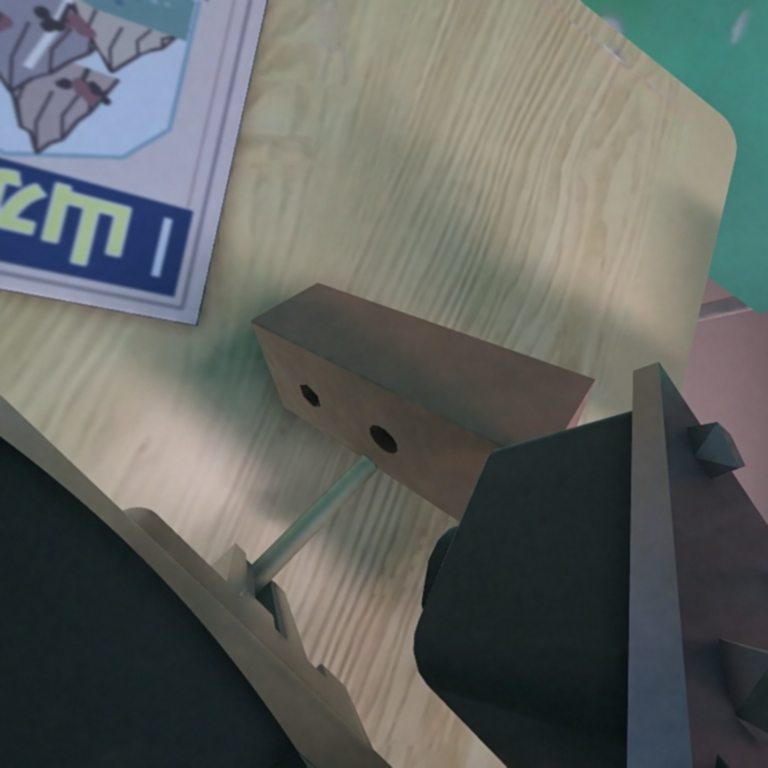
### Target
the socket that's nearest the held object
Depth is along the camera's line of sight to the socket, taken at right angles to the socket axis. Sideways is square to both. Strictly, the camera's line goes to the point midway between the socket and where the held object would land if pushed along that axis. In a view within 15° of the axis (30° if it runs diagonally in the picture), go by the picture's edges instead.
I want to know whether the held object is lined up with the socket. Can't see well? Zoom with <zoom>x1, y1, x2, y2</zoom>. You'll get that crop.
<zoom>280, 390, 420, 530</zoom>
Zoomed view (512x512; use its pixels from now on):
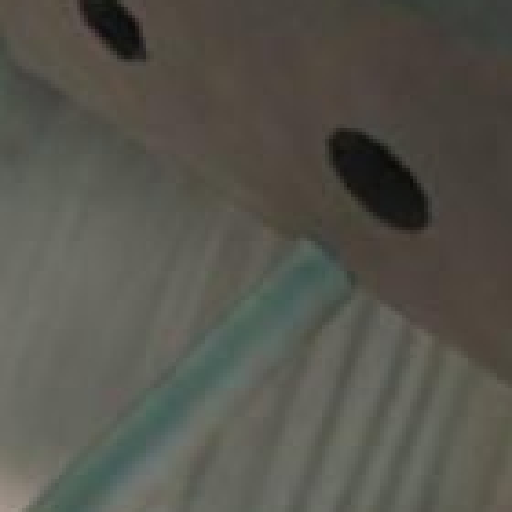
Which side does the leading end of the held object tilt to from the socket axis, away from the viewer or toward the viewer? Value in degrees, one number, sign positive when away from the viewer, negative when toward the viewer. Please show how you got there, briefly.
If it were straight, the held object would be seen about 67° from end-on
It's seen about 80° from end-on
Its rear end leans 80 - 67 = 13° away from the viewer, so its leading end points toward the viewer
So: -13
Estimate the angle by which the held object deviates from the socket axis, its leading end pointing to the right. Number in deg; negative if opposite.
0
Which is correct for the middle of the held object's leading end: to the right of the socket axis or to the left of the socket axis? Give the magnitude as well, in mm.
right, 1.9 mm
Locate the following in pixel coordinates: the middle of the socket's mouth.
[377, 181]
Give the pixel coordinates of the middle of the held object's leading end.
[334, 259]
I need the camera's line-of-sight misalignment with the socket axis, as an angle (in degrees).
64 deg
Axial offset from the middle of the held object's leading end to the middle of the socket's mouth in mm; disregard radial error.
7.8 mm
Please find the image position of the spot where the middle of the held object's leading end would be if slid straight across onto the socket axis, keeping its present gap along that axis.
[315, 243]
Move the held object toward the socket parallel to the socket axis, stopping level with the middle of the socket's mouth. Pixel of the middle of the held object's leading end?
[395, 196]
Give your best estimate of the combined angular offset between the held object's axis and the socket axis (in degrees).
13 deg
